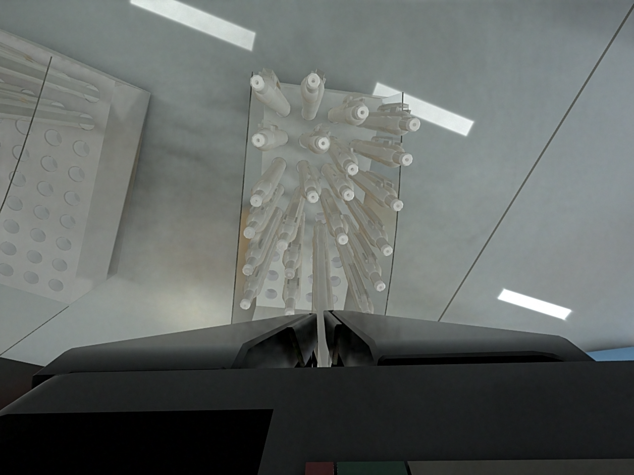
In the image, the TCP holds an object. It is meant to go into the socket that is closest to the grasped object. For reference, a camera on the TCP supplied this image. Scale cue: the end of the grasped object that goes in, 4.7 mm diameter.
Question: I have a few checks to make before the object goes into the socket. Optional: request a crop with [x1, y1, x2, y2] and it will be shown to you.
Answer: [270, 160, 370, 260]
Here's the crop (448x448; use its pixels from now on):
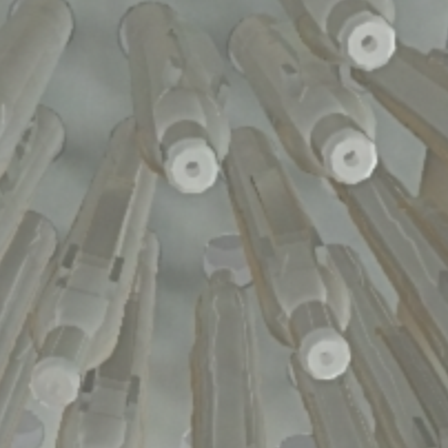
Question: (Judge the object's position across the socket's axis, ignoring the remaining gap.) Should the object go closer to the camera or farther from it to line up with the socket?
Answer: Closer
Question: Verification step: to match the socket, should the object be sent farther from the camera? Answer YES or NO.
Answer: NO
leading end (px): [223, 277]
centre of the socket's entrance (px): [231, 262]
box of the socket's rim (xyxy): [203, 235, 260, 289]
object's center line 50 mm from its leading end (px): [228, 407]
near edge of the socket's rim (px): [229, 235]
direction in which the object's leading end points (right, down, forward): [0.00, -0.39, 0.92]
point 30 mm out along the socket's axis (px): [238, 329]
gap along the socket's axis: 2.3 mm
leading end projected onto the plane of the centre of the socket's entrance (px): [223, 273]
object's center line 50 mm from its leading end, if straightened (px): [234, 407]
